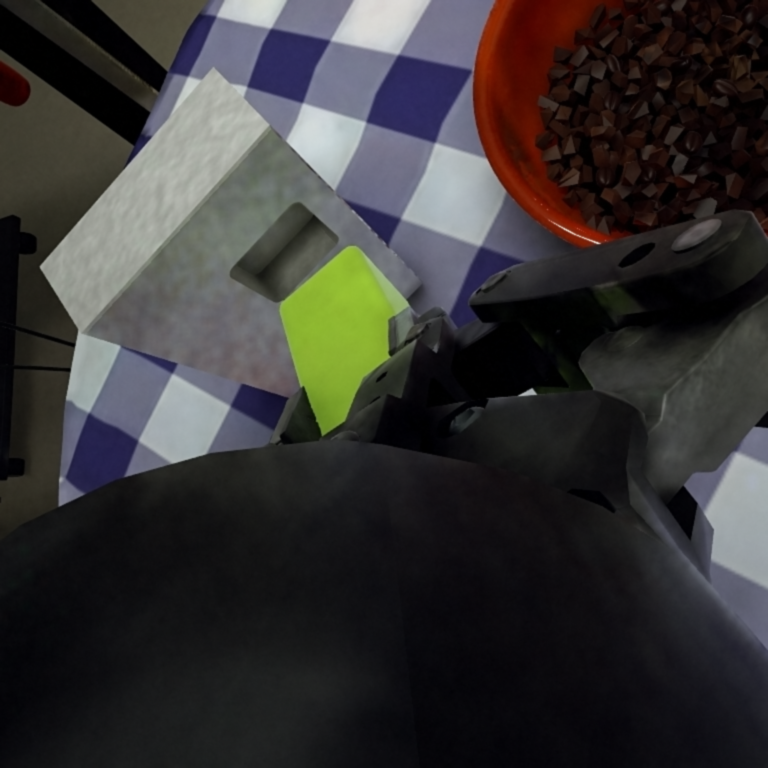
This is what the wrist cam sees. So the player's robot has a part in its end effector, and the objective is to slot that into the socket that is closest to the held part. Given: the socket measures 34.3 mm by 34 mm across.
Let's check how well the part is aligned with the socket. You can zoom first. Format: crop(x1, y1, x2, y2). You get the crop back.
crop(200, 160, 480, 440)
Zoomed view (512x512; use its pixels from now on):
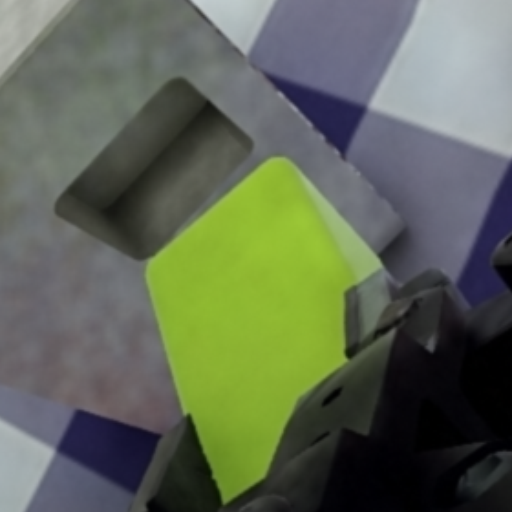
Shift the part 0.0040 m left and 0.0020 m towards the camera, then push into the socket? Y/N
No. Tilt the part's back end 10° right and 28° away from the camera, pivoting on its leading end. Then make that move, and slide it straight in.
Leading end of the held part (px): [263, 262]
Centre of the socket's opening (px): [158, 175]
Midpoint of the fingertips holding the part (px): [316, 402]
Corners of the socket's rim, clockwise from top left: [176, 70], [259, 145], [144, 264], [45, 210]
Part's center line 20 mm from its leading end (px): [288, 321]
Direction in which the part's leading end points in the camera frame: [-0.27, -0.60, 0.76]
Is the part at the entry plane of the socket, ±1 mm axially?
No
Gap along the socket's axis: 0.0283 m
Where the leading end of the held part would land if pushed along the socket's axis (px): [178, 166]
